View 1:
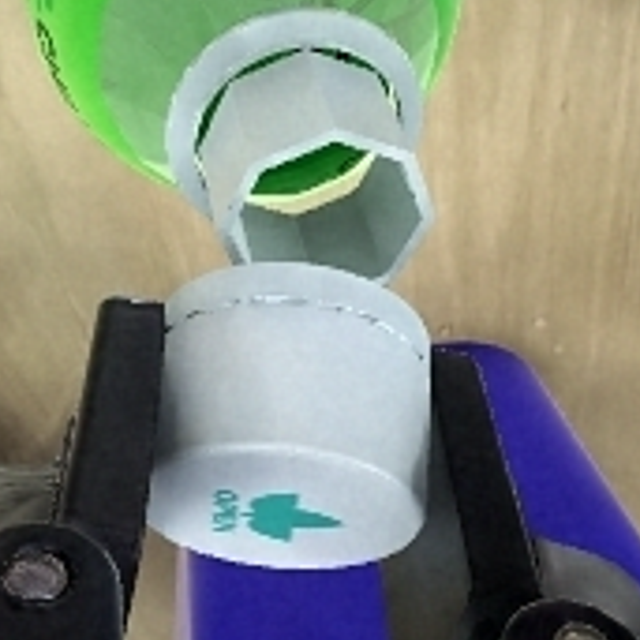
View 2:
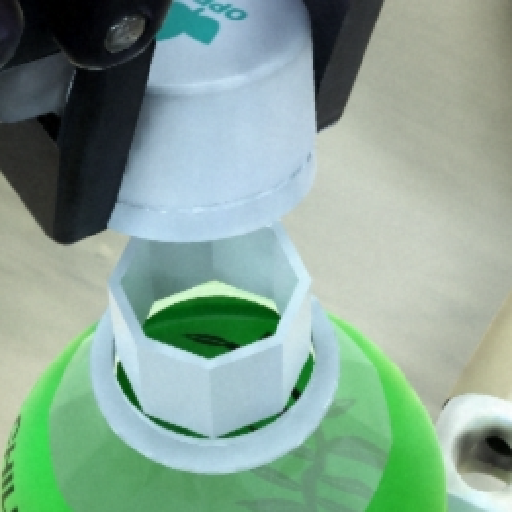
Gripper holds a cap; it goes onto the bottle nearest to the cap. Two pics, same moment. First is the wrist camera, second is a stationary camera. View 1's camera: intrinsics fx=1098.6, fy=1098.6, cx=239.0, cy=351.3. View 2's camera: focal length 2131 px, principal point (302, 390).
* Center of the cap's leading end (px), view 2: (191, 171)
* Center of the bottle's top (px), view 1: (326, 225)

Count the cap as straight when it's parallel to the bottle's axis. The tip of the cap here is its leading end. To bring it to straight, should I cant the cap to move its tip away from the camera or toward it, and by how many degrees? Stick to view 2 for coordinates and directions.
Tip away from the camera, 21°
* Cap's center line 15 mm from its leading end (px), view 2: (183, 63)

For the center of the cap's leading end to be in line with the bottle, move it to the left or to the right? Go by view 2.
Right

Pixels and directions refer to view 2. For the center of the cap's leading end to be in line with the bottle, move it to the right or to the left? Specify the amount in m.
0.0015 m right
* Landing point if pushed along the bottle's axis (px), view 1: (276, 285)
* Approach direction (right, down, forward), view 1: [-0.14, -0.68, 0.72]
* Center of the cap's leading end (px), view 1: (291, 341)
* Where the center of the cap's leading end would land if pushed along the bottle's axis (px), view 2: (194, 217)
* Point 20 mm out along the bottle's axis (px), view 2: (205, 186)
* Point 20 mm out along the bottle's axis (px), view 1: (367, 347)

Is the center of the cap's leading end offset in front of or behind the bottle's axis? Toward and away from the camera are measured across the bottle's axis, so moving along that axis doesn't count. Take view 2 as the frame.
Behind

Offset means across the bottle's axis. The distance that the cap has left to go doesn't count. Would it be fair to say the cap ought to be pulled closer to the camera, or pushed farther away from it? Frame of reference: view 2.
pulled
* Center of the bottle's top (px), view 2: (210, 281)
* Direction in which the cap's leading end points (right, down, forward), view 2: [0.03, 0.77, 0.64]

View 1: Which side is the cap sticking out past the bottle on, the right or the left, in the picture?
left

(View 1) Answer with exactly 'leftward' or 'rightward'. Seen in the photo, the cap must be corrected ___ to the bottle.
rightward
